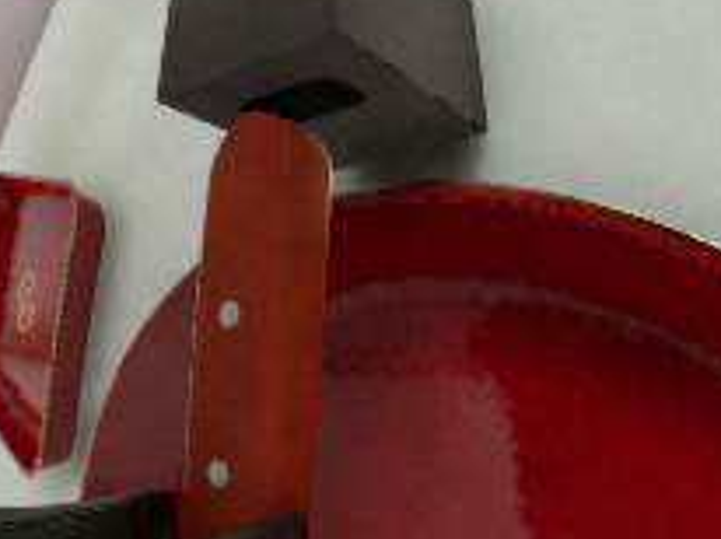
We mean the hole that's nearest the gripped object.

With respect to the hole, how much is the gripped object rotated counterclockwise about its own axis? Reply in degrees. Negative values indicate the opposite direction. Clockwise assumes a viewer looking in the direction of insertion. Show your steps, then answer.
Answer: Across its leading end, its midline runs from (253, 131) to (294, 118)
Matched to the hole, that would run from (253, 131) to (293, 118)
So it's rolled about 0°
=> 0

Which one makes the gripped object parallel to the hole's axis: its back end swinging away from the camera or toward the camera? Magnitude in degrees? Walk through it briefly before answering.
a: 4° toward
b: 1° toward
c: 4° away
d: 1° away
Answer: If it were straight, the gripped object would be seen about 68° from end-on
It's seen about 64° from end-on
Its back end leans 68 - 64 = 4° toward the camera, so its leading end points away from the camera
=> c

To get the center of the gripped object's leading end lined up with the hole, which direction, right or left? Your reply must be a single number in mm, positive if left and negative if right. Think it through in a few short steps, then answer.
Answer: Leading end at (273, 125), hole at (301, 103)
Gap along the axis ≈ 7.5 mm
Pushed straight in, it lands at (274, 93)
Its miss has a component of 27.9 px left
Scale that way ≈ 4.38 px/mm
Offset = 27.9 / 4.38 = 6.4 mm
=> -6.4

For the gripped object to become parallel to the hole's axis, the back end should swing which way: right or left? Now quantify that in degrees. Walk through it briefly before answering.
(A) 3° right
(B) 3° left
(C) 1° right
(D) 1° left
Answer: Leading end at (273, 125)
50 mm back along its center line: (254, 356)
If it were straight, that would be at (268, 358)
The difference has a component of 13.8 px left
At about 5.15 px/mm, that's 13.8 / 5.15 = 2.7 mm
Its back end leans asin(2.7 / 50) = 3° that way, so its leading end points right
=> A

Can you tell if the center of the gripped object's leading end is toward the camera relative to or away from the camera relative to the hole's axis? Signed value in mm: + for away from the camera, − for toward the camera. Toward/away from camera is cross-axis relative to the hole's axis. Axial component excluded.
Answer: -5.1
